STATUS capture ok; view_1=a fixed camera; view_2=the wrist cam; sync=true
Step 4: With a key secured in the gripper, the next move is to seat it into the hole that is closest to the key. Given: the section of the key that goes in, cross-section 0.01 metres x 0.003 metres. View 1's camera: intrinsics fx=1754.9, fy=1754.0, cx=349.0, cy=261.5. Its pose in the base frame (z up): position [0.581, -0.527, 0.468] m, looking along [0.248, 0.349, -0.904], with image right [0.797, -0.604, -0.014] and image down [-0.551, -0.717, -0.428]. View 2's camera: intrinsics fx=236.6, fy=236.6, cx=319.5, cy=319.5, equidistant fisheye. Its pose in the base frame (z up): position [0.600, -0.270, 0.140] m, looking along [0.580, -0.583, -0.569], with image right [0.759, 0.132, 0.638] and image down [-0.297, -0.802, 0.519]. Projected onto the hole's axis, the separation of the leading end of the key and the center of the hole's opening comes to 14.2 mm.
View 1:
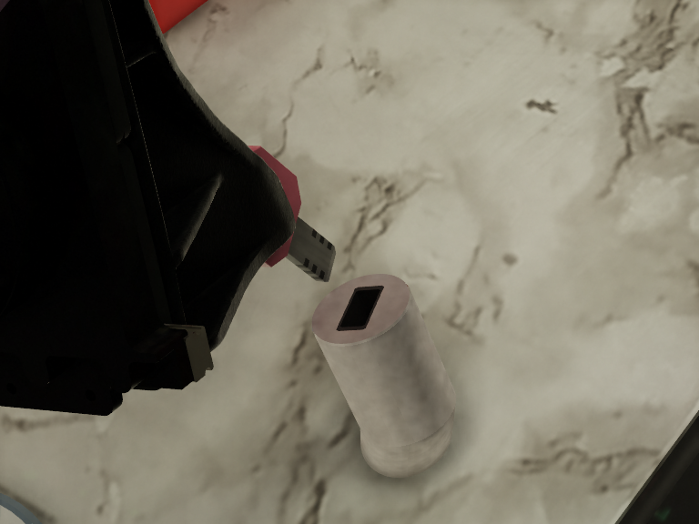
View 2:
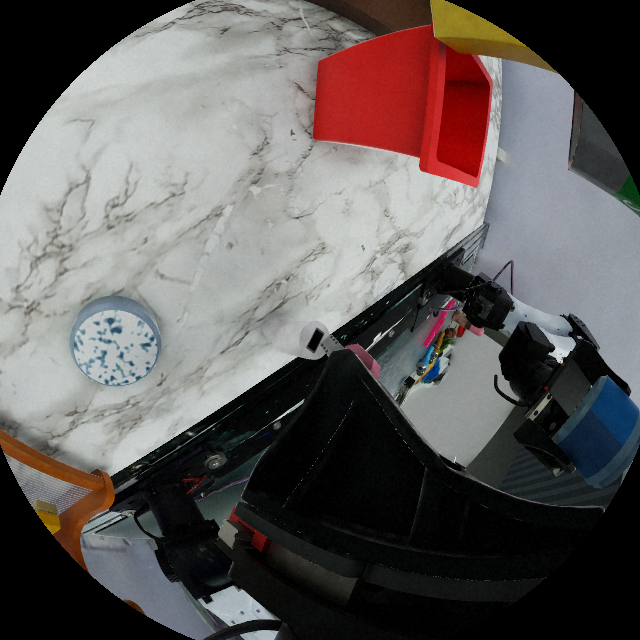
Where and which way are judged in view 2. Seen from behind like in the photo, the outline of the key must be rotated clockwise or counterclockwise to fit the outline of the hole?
counterclockwise

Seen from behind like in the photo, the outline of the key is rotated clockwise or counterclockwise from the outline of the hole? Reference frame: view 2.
clockwise

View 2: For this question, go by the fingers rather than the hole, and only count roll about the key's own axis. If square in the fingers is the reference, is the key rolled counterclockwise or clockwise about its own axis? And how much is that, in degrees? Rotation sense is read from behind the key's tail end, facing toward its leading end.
clockwise, 1°

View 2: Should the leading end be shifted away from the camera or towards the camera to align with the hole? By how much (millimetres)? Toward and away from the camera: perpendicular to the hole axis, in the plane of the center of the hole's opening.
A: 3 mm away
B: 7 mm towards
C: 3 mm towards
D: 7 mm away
A

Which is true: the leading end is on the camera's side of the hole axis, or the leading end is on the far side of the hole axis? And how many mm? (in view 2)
camera's side, 3 mm

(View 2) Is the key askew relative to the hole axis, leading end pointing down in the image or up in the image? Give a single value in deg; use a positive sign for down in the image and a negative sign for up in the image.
-23

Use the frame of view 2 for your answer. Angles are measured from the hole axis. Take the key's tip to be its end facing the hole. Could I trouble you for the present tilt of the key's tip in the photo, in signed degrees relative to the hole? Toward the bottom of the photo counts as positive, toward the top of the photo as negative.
-23°

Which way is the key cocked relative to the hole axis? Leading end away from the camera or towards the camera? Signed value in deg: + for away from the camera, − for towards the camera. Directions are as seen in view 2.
14

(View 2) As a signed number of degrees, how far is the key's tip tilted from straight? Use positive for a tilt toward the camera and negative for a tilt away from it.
-14°
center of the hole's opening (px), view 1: (360,308)
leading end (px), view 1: (330,267)
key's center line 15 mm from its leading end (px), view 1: (301,244)
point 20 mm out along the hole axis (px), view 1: (333,249)
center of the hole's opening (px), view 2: (315,340)
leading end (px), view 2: (325,339)
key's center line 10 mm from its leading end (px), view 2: (331,346)
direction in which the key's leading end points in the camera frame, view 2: [-0.33, -0.35, 0.88]
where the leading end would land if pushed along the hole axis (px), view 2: (312,338)
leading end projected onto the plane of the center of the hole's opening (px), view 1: (350,308)

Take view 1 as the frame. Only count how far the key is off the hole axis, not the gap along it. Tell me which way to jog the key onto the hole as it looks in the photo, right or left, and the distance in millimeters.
Right, 2 millimeters

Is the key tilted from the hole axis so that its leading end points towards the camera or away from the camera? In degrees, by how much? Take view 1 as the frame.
away, 22°

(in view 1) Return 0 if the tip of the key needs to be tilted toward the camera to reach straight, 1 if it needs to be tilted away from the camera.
0
